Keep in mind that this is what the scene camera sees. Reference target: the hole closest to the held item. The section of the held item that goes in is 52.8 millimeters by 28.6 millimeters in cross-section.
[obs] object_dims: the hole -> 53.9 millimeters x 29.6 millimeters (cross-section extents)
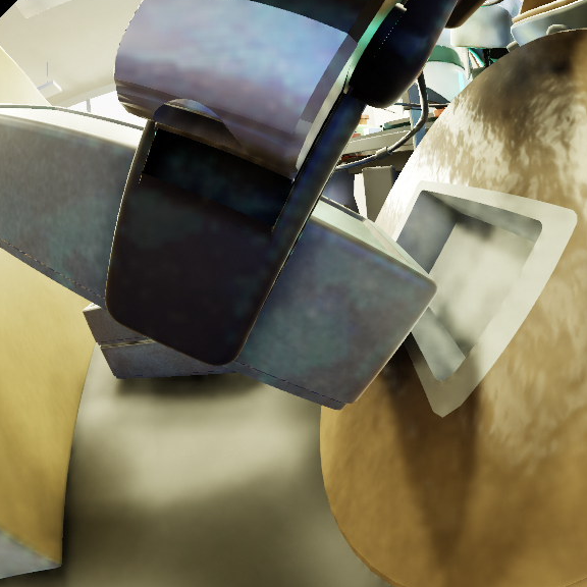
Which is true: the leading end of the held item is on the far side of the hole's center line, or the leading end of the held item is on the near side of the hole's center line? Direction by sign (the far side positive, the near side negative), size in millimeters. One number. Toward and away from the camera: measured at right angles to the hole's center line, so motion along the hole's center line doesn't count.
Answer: 6.0

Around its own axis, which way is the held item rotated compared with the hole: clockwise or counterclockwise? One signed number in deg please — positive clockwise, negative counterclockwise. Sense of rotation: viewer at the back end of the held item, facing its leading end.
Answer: 0.3

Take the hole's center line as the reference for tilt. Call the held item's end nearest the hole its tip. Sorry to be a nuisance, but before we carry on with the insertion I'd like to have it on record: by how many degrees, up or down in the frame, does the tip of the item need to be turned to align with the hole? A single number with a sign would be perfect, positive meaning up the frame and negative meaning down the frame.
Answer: +3.8°

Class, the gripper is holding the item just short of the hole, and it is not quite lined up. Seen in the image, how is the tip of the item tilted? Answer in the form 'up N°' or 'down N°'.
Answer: down 3.8°

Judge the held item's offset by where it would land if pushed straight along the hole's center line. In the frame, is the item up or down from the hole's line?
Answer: It's down from the line in the frame.

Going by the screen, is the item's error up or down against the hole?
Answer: The error is down on the screen.

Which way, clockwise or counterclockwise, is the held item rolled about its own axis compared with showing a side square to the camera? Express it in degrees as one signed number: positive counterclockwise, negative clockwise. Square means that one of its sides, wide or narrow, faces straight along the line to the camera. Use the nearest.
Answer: -16.6

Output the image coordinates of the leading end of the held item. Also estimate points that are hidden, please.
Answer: [370, 296]

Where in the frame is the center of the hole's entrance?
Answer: [432, 257]

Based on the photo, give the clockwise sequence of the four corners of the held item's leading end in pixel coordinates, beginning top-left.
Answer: [378, 225], [447, 289], [350, 416], [335, 299]

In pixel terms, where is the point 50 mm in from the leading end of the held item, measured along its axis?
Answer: [172, 205]

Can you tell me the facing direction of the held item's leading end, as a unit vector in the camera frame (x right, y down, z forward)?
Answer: [0.90, 0.40, 0.18]

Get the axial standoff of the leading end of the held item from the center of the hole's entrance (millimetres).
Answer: 7.5 mm

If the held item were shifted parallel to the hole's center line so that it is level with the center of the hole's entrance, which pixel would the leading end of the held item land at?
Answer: [397, 307]

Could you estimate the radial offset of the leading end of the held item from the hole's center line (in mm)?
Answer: 15.3 mm
